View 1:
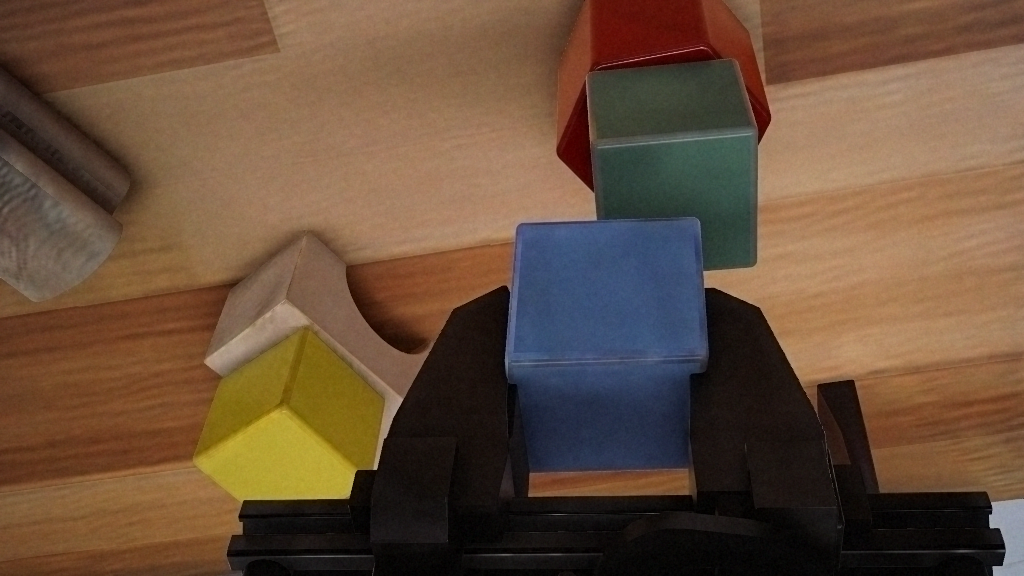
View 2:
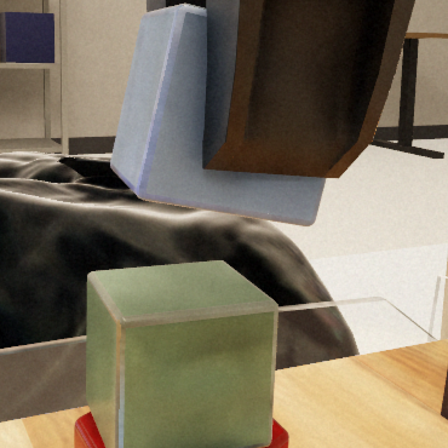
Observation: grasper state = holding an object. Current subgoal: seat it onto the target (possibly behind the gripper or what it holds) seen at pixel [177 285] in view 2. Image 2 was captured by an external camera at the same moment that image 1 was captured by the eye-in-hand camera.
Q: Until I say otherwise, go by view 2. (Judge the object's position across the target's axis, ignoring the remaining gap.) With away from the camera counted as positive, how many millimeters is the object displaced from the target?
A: -12.7 mm

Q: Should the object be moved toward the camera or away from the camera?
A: away from the camera

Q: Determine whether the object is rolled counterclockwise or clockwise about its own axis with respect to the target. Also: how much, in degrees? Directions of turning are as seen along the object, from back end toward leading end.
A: Clockwise, 3°

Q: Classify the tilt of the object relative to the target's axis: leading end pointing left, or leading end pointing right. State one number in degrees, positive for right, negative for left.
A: -11

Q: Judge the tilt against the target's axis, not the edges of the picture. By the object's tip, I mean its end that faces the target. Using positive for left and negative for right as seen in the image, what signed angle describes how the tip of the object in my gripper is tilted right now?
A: 11°

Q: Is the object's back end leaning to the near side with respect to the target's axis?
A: No

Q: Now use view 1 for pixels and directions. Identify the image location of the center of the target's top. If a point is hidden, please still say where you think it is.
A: x=676, y=208

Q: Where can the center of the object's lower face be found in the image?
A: x=605, y=279

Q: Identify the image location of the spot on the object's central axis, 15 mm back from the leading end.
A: x=611, y=348

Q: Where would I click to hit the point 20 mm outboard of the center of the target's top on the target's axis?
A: x=687, y=272

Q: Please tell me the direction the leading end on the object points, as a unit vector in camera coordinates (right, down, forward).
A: [0.00, -0.73, 0.68]

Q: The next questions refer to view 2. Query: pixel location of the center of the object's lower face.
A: x=204, y=197

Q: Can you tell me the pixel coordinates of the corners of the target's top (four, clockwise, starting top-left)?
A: x=86, y=269, x=225, y=258, x=280, y=303, x=115, y=320

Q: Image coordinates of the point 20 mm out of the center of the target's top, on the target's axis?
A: x=179, y=181

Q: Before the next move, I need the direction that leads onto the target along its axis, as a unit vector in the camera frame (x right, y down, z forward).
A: [-0.02, 0.99, 0.16]

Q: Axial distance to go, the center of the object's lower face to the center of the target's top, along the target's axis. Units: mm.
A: 19.7 mm

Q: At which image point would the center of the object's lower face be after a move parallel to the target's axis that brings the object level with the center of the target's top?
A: x=202, y=309

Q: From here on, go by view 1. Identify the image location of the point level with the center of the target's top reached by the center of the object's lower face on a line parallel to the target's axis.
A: x=601, y=216
